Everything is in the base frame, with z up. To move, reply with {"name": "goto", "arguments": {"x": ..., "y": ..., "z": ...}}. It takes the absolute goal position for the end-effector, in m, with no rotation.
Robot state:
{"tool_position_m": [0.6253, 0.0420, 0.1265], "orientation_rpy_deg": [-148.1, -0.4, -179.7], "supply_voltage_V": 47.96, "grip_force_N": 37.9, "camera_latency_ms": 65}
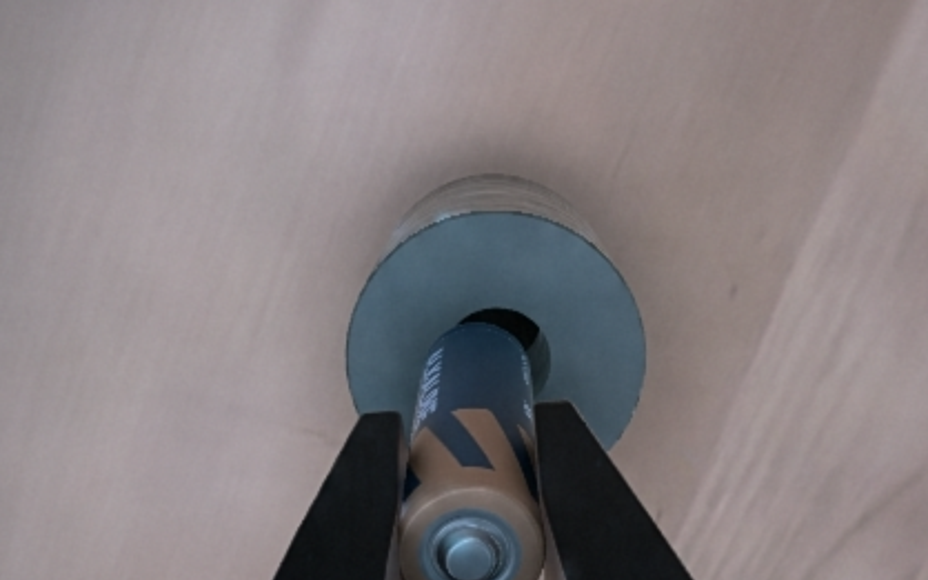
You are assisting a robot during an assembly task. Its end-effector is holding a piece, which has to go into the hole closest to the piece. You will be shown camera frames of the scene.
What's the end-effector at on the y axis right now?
0.0420
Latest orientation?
[-148.1, -0.4, -179.7]
